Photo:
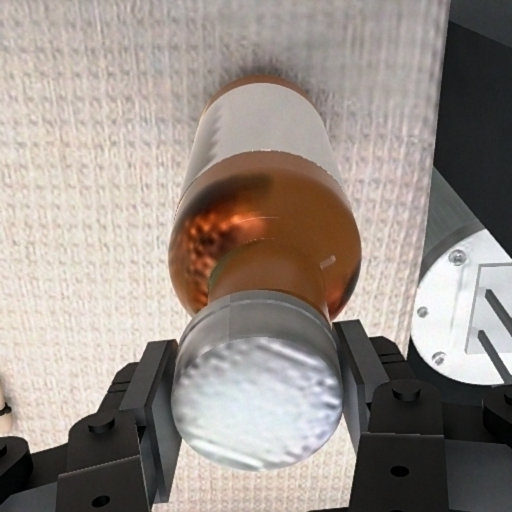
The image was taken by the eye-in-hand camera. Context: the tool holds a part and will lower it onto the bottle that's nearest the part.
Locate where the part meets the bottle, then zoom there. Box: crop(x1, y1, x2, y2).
crop(110, 220, 380, 490)
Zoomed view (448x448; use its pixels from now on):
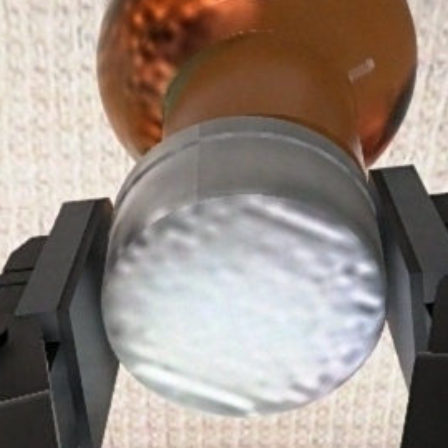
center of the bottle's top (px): (262, 205)
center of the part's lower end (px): (244, 231)
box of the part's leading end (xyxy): [110, 115, 376, 335]
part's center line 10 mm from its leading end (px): (246, 272)
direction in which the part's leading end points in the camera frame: [-0.03, -0.43, 0.90]
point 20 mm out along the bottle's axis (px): (269, 290)
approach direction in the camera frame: [-0.03, -0.48, 0.88]
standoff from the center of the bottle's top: 6 mm
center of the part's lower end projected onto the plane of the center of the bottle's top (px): (243, 207)

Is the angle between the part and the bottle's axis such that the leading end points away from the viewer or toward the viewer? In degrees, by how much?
3° away

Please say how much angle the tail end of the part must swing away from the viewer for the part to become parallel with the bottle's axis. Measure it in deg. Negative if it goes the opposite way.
+3
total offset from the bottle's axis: 3 mm
